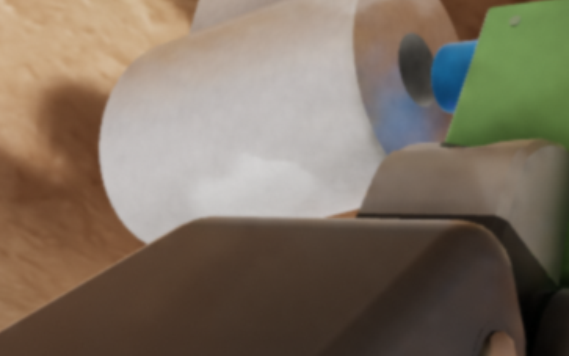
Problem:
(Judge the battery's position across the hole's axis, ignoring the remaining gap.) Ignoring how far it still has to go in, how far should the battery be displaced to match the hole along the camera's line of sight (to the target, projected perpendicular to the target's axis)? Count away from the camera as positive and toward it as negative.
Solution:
-3.7 mm
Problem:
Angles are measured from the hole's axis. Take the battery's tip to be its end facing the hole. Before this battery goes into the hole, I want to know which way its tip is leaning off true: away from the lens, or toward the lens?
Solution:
Away from the lens
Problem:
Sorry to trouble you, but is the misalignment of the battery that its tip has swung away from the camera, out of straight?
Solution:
Yes
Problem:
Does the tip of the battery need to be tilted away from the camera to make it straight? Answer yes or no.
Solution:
no
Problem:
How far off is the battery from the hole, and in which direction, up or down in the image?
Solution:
2.4 mm down
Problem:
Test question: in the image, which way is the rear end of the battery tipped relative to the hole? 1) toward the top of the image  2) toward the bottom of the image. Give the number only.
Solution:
2
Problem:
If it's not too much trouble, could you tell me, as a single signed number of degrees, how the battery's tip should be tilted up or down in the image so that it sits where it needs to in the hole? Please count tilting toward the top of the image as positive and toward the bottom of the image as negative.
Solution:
-9°
